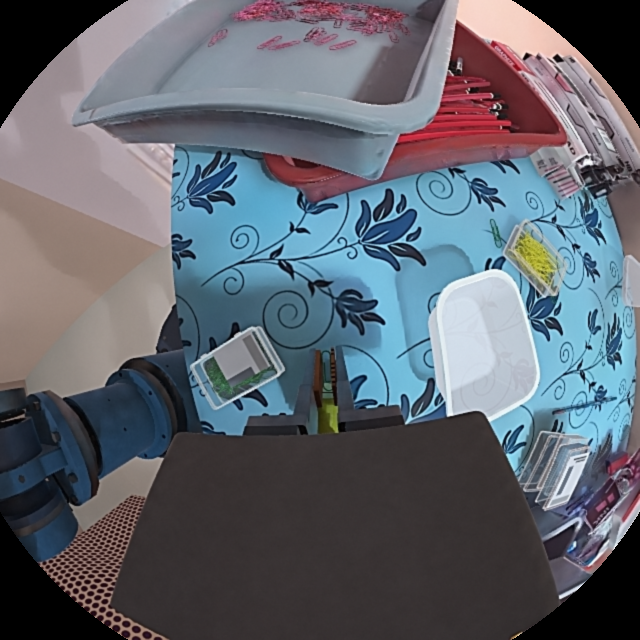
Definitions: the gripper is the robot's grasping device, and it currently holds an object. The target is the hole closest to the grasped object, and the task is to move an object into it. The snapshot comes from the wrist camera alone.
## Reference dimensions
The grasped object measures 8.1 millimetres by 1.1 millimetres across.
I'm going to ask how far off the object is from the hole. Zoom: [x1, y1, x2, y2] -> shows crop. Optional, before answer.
[290, 310, 390, 410]
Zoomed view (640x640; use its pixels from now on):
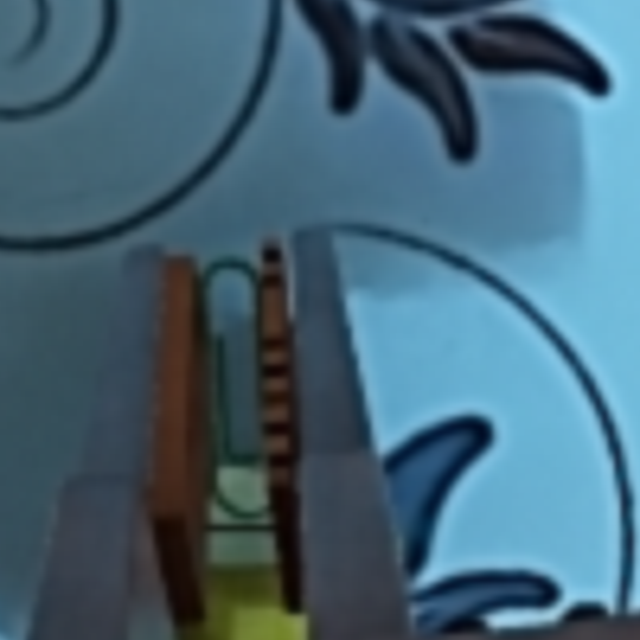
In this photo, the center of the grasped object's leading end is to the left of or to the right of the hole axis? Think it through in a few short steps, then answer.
Leading end at [249, 520], hole at [232, 528]
Gap along the axis ≈ 1.4 mm
Pushed straight in, it lands at [249, 533]
Its miss has a component of 16.4 px to the right
Scale that way ≈ 9.29 px/mm
Offset = 16.4 / 9.29 = 1.8 mm
=> Right
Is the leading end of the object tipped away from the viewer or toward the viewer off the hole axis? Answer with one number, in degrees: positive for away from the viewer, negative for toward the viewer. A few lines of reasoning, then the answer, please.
If it were straight, the object would be seen about 75° from end-on
It's seen about 67° from end-on
Its tail end leans 75 - 67 = 8° toward the viewer, so its leading end points away from the viewer
=> 8
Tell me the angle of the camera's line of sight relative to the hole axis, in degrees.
74°
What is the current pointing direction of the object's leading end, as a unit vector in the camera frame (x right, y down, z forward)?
[0.06, 0.99, 0.13]
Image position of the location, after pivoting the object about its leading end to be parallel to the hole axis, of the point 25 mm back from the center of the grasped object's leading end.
[251, 291]
